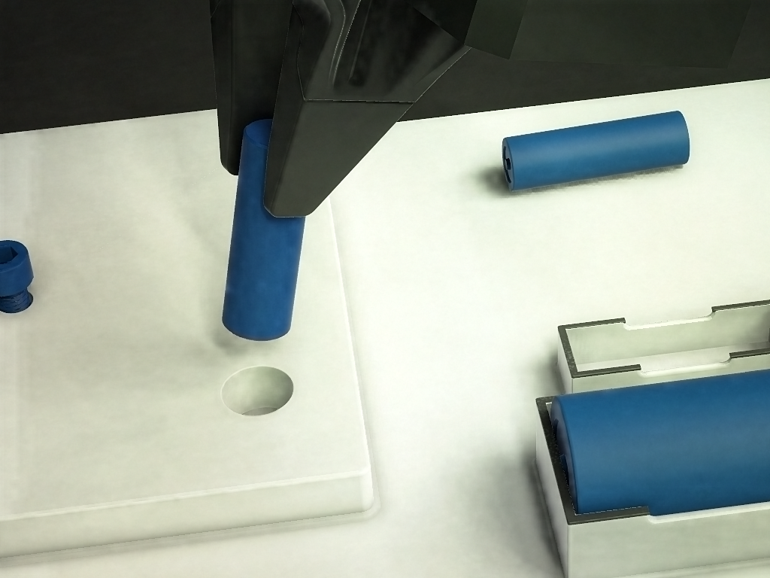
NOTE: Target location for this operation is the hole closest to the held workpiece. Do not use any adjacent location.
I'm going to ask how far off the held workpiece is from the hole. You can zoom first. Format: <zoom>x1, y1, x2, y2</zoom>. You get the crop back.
<zoom>130, 170, 440, 480</zoom>
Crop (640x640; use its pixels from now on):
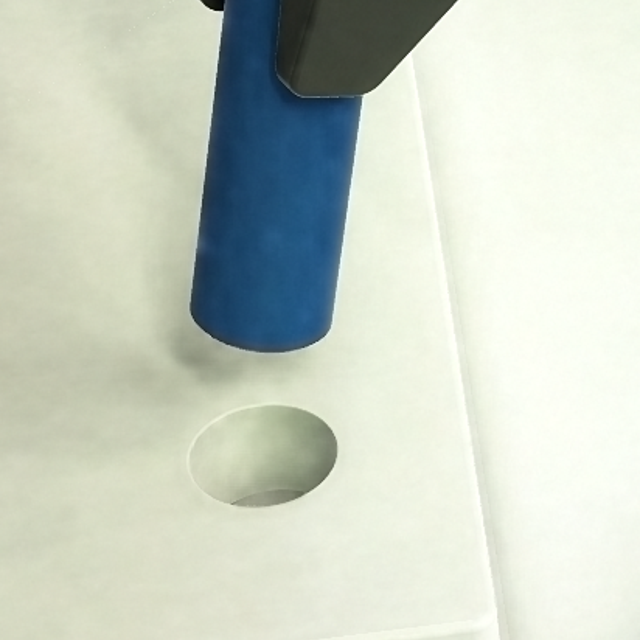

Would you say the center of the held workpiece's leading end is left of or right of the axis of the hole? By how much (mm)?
Right, 1.9 mm

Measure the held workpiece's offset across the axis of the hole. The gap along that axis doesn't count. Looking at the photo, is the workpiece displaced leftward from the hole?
No

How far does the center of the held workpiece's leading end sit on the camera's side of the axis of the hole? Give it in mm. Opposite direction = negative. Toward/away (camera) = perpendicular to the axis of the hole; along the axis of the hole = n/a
-7.7

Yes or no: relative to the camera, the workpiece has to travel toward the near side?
Yes

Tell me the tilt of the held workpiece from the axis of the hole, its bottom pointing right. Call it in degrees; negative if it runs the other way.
-13.0

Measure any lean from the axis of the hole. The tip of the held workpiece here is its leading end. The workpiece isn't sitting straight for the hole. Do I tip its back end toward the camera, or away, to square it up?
Toward

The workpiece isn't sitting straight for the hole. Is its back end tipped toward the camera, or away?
Away
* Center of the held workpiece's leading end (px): (260, 317)
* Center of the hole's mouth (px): (262, 454)
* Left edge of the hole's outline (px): (188, 464)
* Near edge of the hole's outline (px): (270, 504)
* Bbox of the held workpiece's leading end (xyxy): [189, 280, 331, 355]
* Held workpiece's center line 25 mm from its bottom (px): (285, 123)
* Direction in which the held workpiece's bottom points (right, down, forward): [-0.14, 0.86, 0.49]
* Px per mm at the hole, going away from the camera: 6.0
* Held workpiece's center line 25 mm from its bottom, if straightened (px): (236, 144)
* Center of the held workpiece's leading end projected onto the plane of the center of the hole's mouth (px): (273, 406)
